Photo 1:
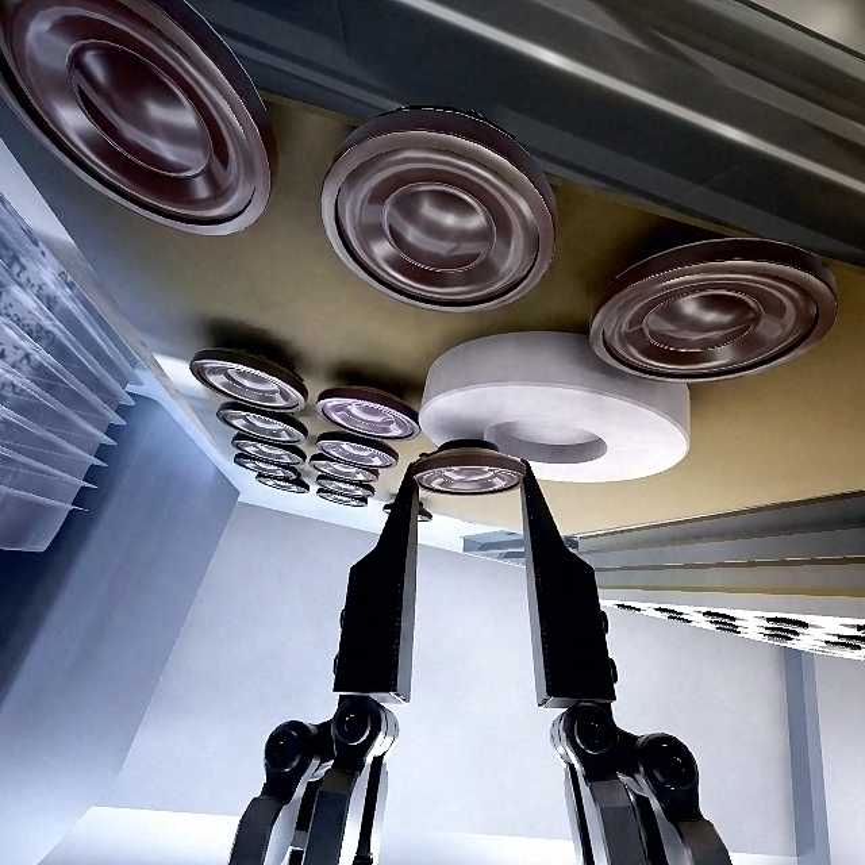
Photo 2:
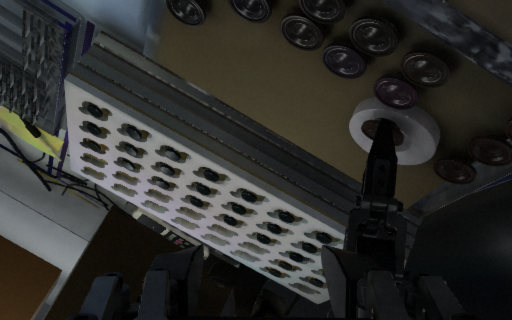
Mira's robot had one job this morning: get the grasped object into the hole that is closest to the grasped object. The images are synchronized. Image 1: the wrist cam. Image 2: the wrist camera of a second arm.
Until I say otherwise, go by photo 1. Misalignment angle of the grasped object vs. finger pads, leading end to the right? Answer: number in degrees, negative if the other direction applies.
0
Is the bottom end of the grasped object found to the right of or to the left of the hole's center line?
left
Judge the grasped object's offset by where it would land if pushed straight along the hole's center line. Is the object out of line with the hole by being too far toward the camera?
No
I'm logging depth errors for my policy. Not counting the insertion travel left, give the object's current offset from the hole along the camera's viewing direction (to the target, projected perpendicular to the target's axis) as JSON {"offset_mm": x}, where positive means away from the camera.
{"offset_mm": 6.7}
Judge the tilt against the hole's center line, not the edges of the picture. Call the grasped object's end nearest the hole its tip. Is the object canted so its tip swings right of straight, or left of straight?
Left
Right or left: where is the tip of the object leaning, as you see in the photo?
left
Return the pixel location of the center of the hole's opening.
(543, 444)
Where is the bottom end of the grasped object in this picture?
(468, 448)
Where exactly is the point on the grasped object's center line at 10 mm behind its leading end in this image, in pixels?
(468, 481)
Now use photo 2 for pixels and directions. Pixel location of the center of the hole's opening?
(390, 138)
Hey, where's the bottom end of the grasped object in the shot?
(386, 123)
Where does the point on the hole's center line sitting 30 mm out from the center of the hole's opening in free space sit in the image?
(378, 169)
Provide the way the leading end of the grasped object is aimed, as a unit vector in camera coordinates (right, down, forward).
[0.41, -0.87, 0.28]
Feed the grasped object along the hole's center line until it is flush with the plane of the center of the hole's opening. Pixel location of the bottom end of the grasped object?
(387, 121)
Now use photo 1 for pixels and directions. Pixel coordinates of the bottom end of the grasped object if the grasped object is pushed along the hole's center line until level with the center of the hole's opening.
(469, 441)
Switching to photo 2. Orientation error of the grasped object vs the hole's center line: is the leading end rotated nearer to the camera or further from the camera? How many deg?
10° nearer
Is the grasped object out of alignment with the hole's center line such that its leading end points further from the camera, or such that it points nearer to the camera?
nearer
